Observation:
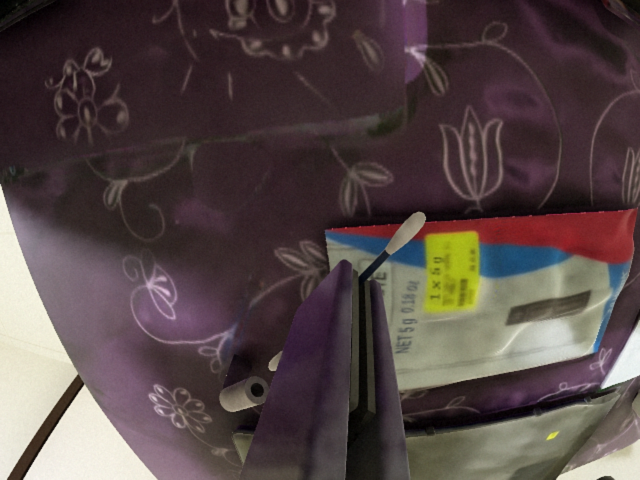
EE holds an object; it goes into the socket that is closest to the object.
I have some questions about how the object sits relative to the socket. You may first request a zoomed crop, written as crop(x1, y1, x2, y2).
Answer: crop(200, 320, 300, 420)
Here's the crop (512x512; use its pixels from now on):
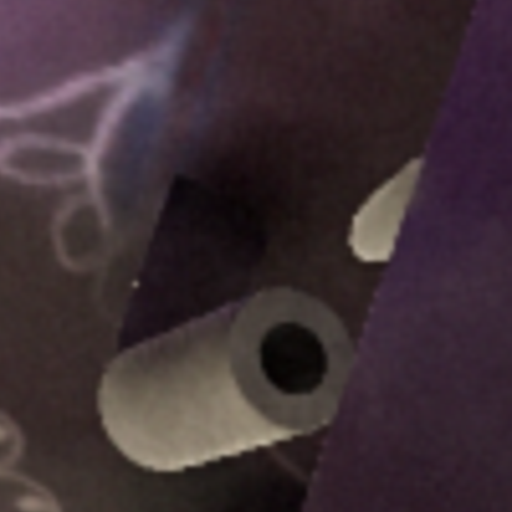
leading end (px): [362, 249]
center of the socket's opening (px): [293, 358]
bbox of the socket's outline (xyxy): [259, 321, 326, 395]
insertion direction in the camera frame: [-0.64, 0.53, 0.56]
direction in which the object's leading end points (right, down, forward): [-0.58, 0.70, 0.41]

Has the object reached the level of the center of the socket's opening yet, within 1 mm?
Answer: no
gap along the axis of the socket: 14.8 mm
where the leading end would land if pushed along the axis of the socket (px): [265, 292]

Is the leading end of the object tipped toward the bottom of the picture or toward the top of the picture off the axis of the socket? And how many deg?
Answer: Unclear from this view: somewhere between 3° down and 33° down. I'd look again from closer, or from another side.

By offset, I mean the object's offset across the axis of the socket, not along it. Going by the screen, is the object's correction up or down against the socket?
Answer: The correction is down on the screen.

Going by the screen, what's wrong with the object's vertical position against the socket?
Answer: It's high

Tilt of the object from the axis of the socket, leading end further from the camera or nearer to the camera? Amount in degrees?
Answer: Can't tell exactly from this view: somewhere between 25° nearer and 10° further. A closer look or another angle would help.
